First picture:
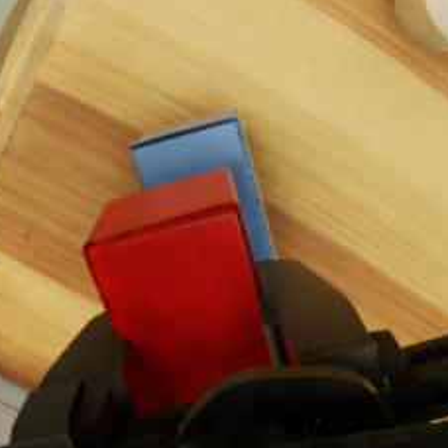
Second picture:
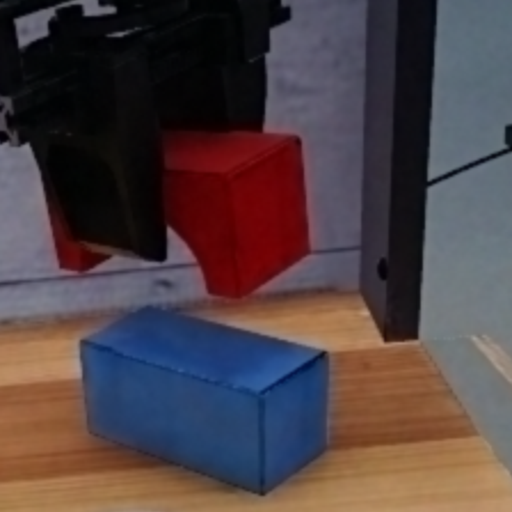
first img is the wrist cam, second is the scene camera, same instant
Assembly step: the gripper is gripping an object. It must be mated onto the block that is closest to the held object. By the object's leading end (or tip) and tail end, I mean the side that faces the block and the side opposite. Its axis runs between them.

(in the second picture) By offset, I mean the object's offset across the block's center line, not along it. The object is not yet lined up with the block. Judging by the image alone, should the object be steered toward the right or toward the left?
Toward the right

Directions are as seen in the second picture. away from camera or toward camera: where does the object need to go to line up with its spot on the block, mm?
toward camera, 9 mm

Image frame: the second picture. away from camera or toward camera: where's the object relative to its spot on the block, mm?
away from camera, 9 mm

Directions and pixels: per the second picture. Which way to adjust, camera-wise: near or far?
Near.

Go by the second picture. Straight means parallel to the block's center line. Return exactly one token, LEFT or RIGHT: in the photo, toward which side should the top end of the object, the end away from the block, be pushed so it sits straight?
RIGHT

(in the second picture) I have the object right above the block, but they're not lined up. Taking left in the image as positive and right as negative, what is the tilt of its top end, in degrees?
5°

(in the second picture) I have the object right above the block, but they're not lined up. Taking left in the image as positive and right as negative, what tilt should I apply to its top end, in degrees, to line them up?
-5°
